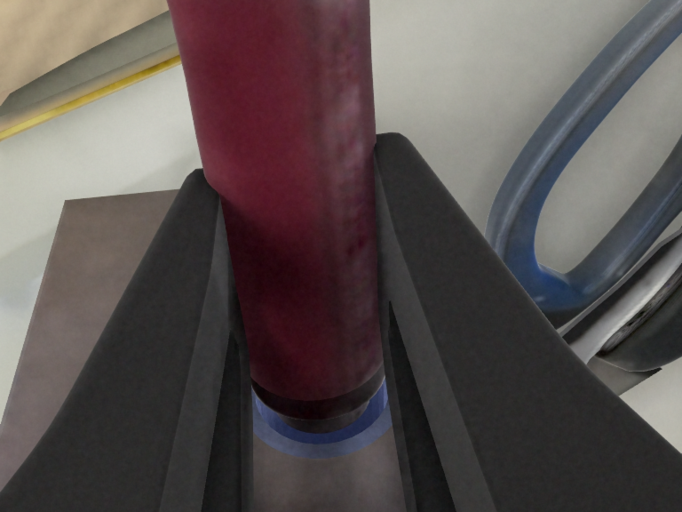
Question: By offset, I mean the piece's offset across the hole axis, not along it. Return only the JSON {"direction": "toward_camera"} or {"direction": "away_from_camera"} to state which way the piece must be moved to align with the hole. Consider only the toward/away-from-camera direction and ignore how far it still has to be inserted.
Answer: {"direction": "away_from_camera"}
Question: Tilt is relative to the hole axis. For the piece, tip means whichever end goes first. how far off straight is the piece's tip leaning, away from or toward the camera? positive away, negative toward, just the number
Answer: -3°
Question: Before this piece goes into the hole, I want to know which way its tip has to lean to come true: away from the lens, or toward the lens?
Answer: Away from the lens
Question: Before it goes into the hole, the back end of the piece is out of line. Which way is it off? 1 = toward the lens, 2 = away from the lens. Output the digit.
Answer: 2
